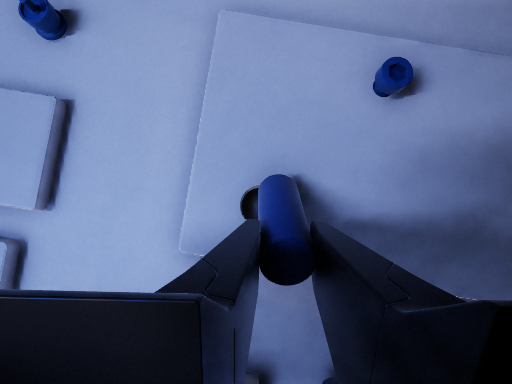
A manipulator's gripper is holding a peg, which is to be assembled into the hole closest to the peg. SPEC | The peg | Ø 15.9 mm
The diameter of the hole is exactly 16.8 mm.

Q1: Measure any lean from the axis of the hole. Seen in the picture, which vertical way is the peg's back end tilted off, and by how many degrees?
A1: Down, 27.0°
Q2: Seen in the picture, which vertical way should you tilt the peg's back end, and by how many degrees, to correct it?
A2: Up, 27.0°
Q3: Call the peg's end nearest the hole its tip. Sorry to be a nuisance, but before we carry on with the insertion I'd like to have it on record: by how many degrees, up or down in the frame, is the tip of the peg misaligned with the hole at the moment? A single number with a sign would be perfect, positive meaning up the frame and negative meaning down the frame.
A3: +27.0°
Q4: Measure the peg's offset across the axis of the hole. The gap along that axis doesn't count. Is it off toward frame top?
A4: Yes
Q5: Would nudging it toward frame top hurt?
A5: Yes
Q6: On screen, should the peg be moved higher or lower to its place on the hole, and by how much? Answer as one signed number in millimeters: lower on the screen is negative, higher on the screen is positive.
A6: -5.1 mm
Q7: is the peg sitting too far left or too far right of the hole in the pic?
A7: too far right
